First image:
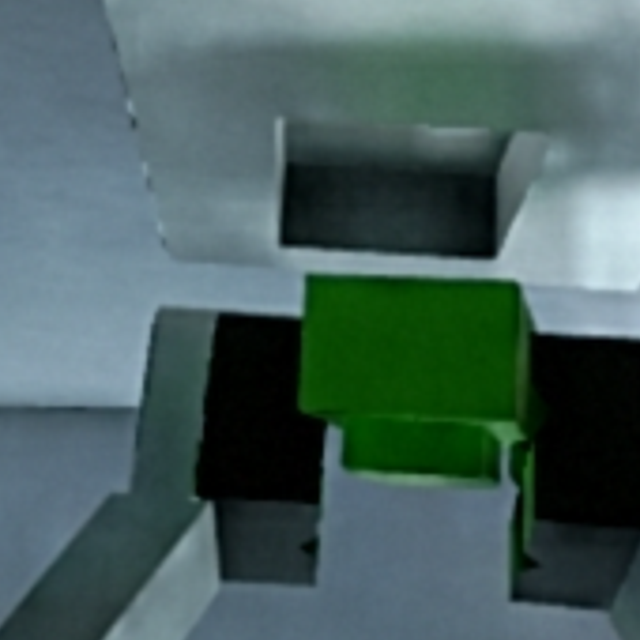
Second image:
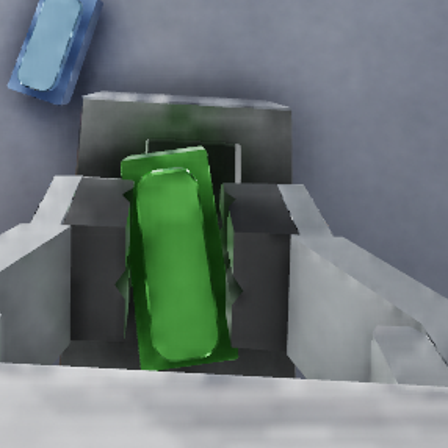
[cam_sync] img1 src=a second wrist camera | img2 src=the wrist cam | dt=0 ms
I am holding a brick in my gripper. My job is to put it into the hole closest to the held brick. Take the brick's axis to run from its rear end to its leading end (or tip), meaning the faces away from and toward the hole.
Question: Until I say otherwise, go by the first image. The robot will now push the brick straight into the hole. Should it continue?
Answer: Not yet. Tilt the brick's rear end 6° nearer to the camera, pivoting on its leading end. Twist it 11° clockwise, as seen from its rear end. Shift the brick 3.1 mm to the left. Then slide it straight in.

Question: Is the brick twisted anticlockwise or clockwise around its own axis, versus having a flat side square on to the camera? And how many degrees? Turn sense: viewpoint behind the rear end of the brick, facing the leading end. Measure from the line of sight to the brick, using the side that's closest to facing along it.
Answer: 6° anticlockwise

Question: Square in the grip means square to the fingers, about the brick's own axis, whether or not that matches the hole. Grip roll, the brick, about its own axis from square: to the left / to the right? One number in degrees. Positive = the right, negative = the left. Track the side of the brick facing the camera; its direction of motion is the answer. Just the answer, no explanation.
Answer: -9

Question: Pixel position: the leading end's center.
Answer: (432, 305)

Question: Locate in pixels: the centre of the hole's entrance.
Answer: (399, 197)

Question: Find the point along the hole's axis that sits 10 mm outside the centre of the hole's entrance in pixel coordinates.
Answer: (394, 314)

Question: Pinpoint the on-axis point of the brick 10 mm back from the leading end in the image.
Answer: (427, 429)

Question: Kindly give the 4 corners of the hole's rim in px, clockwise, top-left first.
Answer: (275, 116), (554, 133), (495, 261), (277, 247)

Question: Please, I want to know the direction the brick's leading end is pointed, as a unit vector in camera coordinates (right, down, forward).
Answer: [0.06, -0.96, 0.27]

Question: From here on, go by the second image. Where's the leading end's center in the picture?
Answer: (175, 239)

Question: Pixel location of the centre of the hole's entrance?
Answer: (190, 232)

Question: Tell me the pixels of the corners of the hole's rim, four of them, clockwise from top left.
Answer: (146, 137), (240, 143), (239, 335), (136, 327)

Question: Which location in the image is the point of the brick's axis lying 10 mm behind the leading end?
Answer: (175, 253)

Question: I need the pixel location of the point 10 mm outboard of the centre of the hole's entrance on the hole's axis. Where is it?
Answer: (192, 250)

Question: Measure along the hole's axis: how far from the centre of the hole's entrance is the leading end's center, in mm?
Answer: 8.8 mm

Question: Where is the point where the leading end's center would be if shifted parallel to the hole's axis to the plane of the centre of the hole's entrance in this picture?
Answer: (175, 224)

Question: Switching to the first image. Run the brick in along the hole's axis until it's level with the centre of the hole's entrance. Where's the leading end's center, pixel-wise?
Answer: (435, 204)
